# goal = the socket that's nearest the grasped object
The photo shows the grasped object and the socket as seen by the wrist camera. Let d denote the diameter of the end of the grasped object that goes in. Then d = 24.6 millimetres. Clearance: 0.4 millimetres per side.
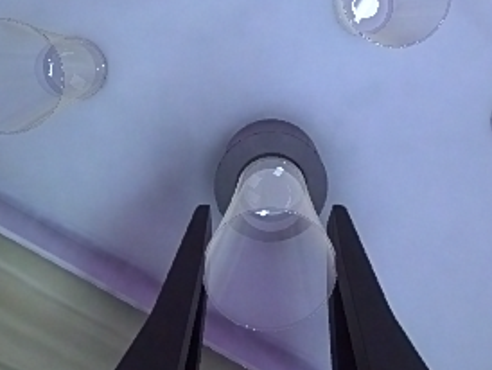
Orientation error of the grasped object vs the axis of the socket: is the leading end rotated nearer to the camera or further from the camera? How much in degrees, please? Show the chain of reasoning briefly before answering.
If it were straight, the grasped object would be seen about 16° from end-on
It's seen about 22° from end-on
Its rear end leans 22 - 16 = 6° further from the camera, so its leading end points nearer to the camera
=> Nearer, 6°

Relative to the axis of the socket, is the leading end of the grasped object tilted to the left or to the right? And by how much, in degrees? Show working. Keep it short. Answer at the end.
Leading end at (271, 187)
50 mm back along its center line: (269, 261)
If it were straight, that would be at (273, 244)
The difference has a component of 3.9 px to the left
At about 3.94 px/mm, that's 3.9 / 3.94 = 1.0 mm
Its rear end leans asin(1.0 / 50) = 1° that way, so its leading end points to the right
=> Right, 1°

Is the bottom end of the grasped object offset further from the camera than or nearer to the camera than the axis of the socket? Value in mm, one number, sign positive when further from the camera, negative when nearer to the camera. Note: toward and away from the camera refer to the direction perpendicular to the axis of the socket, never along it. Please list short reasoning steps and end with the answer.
Leading end at (271, 187), socket at (271, 187)
Gap along the axis ≈ 1.4 mm
Pushed straight in, it lands at (271, 186)
Its miss has a component of 1.0 px nearer to the camera
Scale that way ≈ 2.74 px/mm
Offset = 1.0 / 2.74 = 0.4 mm
=> -0.4

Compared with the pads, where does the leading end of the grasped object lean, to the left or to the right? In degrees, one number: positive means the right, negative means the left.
+2
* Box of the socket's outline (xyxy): [235, 152, 306, 222]
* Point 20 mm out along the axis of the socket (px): (271, 205)
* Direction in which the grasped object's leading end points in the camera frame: [-0.04, -0.19, 0.98]
